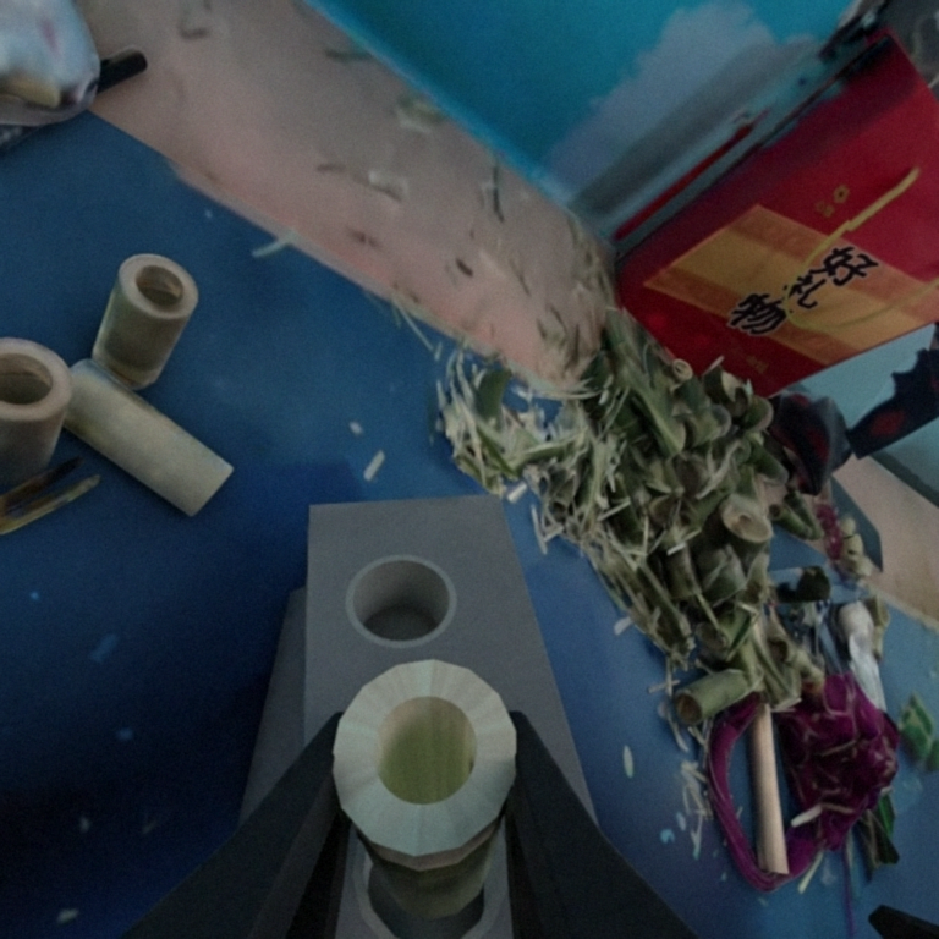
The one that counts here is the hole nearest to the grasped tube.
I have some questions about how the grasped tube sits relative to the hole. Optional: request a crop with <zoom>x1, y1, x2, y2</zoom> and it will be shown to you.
<zoom>260, 549, 650, 939</zoom>
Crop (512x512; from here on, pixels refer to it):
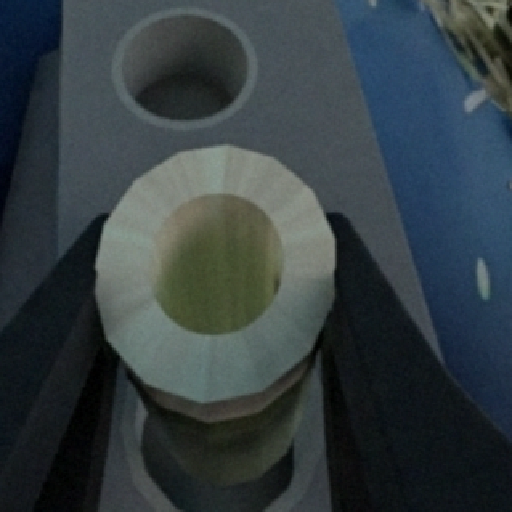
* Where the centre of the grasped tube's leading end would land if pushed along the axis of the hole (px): (225, 407)
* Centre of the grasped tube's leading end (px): (228, 391)
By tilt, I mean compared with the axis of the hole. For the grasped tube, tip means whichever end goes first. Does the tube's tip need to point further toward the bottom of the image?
Yes
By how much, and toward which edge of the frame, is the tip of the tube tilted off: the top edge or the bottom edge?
3.5° toward the top edge
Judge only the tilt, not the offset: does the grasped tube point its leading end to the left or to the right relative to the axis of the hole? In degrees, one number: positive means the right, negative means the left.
4.6
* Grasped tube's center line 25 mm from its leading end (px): (224, 352)
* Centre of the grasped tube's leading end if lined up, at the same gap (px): (228, 393)
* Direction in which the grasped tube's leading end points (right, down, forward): [-0.02, 0.69, 0.72]
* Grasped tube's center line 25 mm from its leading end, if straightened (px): (238, 341)
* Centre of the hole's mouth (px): (225, 409)
